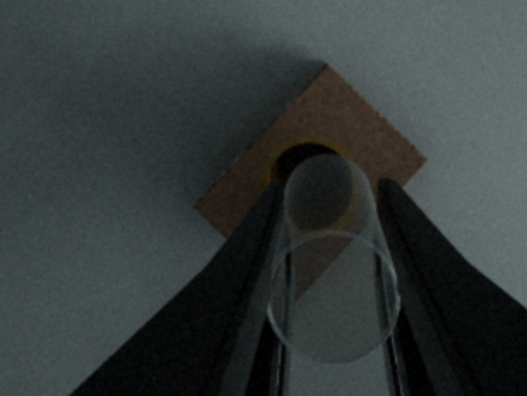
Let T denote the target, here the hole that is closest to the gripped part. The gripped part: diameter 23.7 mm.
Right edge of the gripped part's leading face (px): (371, 197)
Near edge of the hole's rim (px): (310, 142)
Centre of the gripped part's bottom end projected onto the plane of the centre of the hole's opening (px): (327, 191)
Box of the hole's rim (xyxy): [267, 142, 352, 230]
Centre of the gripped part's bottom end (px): (328, 197)

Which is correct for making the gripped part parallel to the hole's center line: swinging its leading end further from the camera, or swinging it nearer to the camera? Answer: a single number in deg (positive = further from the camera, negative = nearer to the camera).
4
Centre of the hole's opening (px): (310, 186)

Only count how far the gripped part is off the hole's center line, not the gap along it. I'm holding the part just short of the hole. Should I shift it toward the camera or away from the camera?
I should shift it toward the camera.

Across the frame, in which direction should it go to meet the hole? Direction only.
left
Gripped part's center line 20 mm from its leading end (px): (329, 235)
